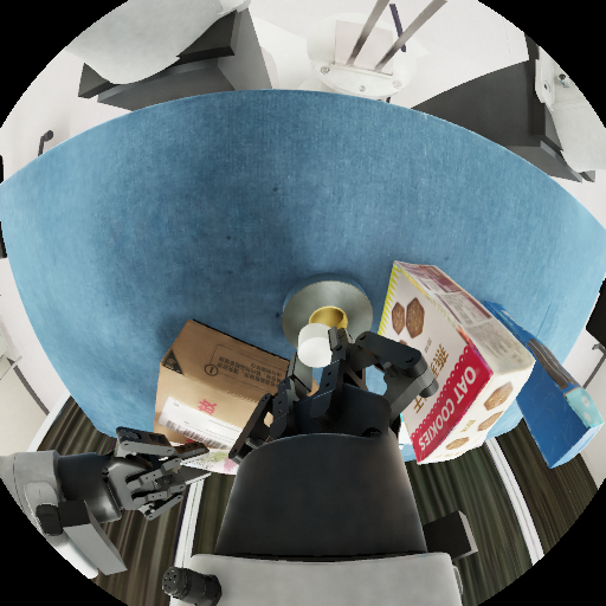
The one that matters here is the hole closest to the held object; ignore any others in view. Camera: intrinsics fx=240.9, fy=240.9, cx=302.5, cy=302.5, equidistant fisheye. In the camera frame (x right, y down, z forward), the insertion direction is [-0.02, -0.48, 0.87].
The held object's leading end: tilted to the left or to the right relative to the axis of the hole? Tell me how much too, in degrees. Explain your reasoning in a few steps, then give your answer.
Leading end at x=316, y=336
20 mm back along its center line: x=317, y=351
If it were straight, that would be at x=317, y=350
The difference has a component of 0.0 px to the left
At about 1.2 px/mm, that's 0.0 / 1.2 = 0.0 mm
Its back end leans asin(0.0 / 20) = 0° that way
Answer: 0°
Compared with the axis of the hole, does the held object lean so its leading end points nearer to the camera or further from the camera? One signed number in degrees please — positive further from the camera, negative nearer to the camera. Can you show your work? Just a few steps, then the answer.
If it were straight, the held object would be seen about 37° from end-on
It's seen about 38° from end-on
Its back end leans 38 - 37 = 1° further from the camera, so its leading end points nearer to the camera
Answer: -1
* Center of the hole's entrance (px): x=328, y=323
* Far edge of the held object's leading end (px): x=318, y=349
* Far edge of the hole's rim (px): x=330, y=337
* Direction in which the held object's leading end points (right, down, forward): [-0.02, -0.49, 0.87]
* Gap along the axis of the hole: 13.9 mm
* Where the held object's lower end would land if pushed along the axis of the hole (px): x=315, y=327
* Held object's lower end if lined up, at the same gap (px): x=330, y=331
